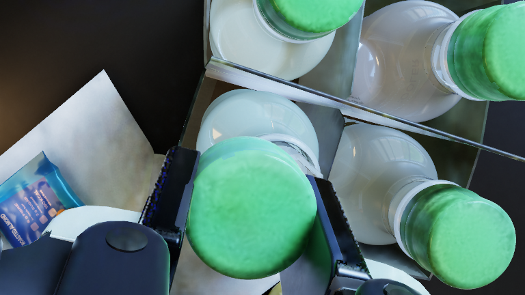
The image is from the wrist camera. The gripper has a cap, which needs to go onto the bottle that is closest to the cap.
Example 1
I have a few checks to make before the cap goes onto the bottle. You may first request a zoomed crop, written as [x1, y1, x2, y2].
[120, 5, 410, 295]
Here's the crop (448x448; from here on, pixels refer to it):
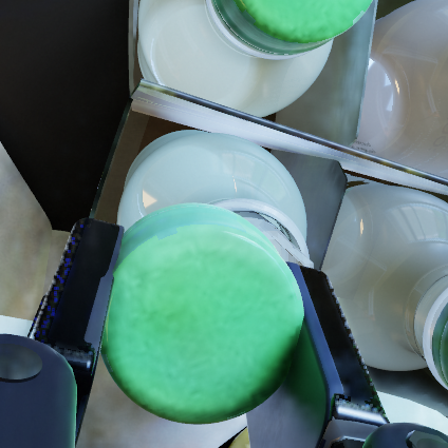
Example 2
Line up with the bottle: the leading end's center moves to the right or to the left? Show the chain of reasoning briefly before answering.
Leading end at (192, 293), bottle at (255, 290)
Gap along the axis ≈ 13.9 mm
Pushed straight on, it lands at (185, 272)
Its miss has a component of 69.8 px to the left
Scale that way ≈ 6.16 px/mm
Offset = 69.8 / 6.16 = 11.3 mm
Answer: right
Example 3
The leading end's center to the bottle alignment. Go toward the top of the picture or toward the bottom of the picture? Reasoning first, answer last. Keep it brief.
Leading end at (192, 293), bottle at (255, 290)
Gap along the axis ≈ 13.9 mm
Pushed straight on, it lands at (185, 272)
Its miss has a component of 20.0 px toward the top of the picture
Scale that way ≈ 6.06 px/mm
Offset = 20.0 / 6.06 = 3.3 mm
Answer: down
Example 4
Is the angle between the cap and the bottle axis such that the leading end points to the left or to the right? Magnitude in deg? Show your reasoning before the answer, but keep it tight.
Leading end at (192, 293)
10 mm back along its center line: (197, 311)
If it were straight, that would be at (197, 311)
The difference has a component of 0.0 px to the left
At about 7.81 px/mm, that's 0.0 / 7.81 = 0.0 mm
Its back end leans asin(0.0 / 10) = 0° that way
Answer: 0°
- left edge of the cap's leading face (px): (99, 295)
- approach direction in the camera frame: [-0.11, -0.14, 0.98]
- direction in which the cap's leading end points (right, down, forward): [-0.11, -0.14, 0.98]
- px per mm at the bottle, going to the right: 6.1
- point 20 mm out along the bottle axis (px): (279, 325)
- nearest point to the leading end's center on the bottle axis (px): (270, 313)
